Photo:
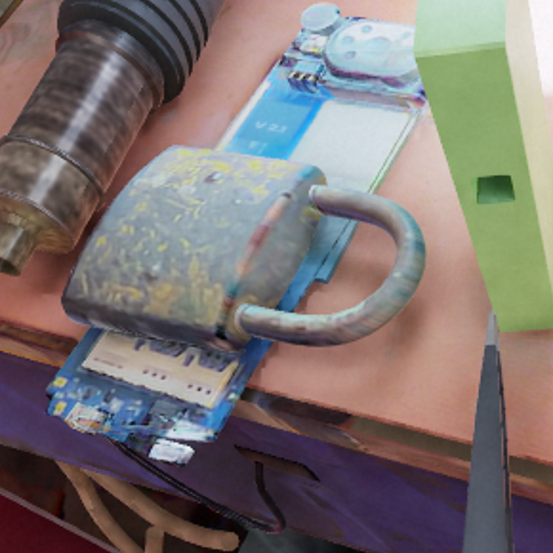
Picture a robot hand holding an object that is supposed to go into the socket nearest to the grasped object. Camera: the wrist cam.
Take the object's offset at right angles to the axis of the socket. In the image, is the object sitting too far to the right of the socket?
Yes

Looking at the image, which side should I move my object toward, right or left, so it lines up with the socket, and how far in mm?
Left, 1 mm

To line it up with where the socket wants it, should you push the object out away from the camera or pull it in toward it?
Pull in

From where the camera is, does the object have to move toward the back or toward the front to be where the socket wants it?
front

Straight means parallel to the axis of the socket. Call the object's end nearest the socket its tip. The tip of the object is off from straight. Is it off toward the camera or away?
toward

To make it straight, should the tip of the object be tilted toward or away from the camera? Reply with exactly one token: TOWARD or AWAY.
AWAY
